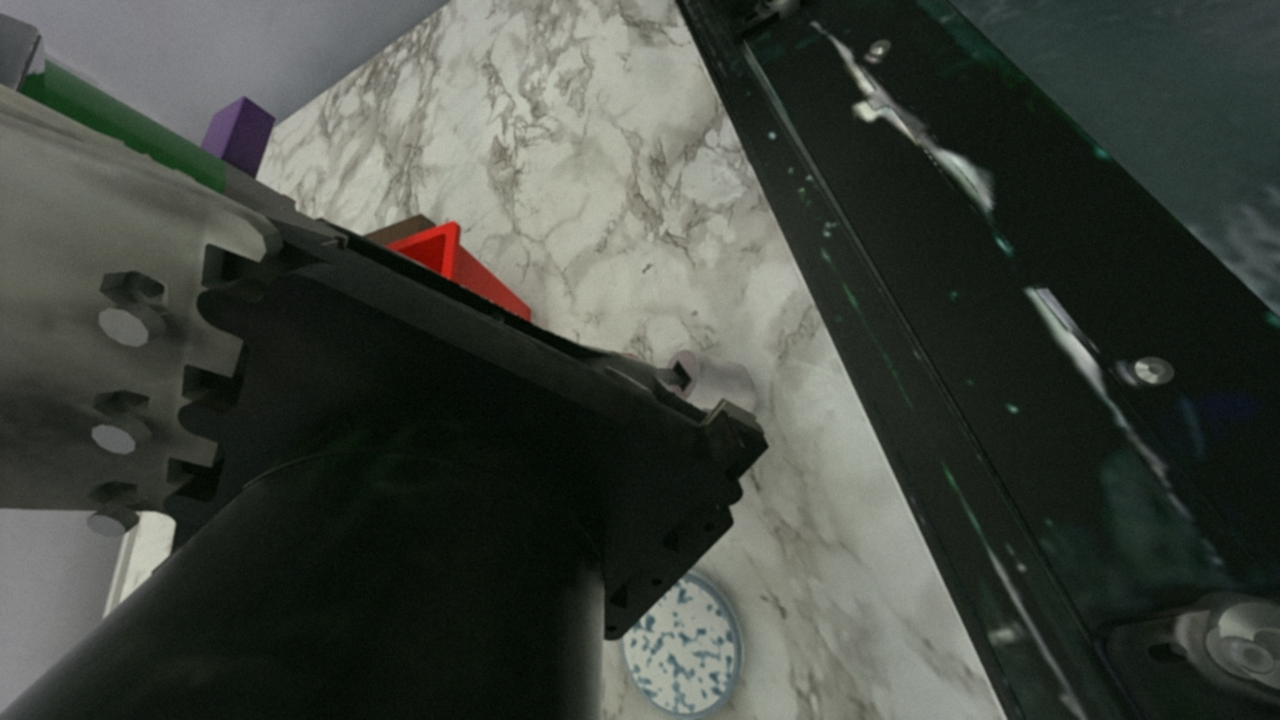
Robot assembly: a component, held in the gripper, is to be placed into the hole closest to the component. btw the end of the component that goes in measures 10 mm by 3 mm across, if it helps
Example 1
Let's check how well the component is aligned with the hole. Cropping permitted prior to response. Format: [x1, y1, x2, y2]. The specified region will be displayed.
[620, 330, 720, 430]
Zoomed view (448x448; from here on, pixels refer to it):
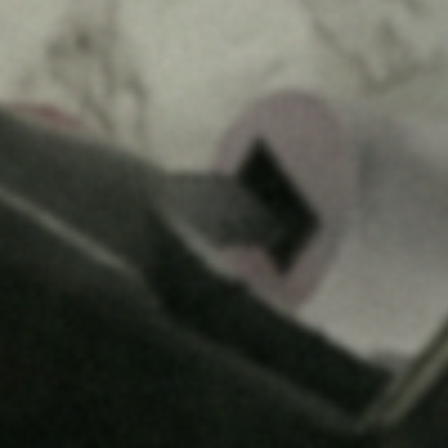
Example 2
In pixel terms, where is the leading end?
(258, 209)
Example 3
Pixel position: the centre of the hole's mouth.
(271, 204)
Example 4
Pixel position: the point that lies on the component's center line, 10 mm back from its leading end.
(211, 209)
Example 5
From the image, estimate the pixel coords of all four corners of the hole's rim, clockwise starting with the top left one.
(261, 143), (315, 219), (281, 269), (230, 191)
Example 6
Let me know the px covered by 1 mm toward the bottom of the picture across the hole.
8.9
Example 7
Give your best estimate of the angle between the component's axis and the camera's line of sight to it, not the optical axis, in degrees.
30 deg
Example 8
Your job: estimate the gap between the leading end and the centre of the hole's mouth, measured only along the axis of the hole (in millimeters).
2 mm
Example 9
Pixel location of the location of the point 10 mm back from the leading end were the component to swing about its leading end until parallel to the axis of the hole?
(188, 193)
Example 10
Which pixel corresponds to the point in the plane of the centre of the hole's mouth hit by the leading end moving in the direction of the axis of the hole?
(268, 211)
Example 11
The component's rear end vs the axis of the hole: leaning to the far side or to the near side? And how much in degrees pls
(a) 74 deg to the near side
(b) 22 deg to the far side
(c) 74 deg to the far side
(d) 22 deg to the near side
d
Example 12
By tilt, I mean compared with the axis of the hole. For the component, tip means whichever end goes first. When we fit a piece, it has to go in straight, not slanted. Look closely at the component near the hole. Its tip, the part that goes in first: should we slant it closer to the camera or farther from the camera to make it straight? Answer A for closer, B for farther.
A
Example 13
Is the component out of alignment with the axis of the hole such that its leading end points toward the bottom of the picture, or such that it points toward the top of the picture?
Up
